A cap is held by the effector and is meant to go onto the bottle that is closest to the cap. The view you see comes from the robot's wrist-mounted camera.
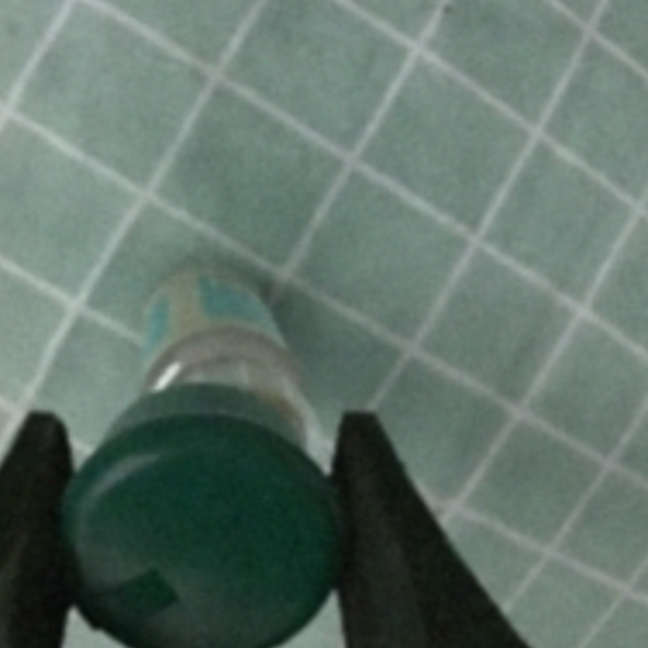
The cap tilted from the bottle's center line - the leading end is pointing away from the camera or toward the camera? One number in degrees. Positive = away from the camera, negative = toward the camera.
2
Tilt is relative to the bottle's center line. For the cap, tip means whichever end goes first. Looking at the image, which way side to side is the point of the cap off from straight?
Right
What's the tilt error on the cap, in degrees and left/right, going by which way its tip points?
5° right
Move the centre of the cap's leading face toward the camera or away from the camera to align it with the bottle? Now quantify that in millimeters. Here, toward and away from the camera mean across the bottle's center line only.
6.9 mm away
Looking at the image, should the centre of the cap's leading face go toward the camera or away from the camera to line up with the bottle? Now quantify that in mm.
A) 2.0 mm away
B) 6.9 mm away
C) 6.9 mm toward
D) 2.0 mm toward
B
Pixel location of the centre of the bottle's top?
(239, 463)
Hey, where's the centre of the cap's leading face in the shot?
(202, 485)
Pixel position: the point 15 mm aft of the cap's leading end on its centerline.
(198, 531)
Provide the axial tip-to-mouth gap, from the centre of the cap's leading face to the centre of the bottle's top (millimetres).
19.9
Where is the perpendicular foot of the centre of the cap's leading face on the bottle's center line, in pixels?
(251, 516)
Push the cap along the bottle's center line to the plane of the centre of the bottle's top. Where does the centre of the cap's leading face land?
(196, 435)
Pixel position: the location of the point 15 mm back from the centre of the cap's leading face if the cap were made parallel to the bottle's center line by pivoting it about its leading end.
(208, 533)
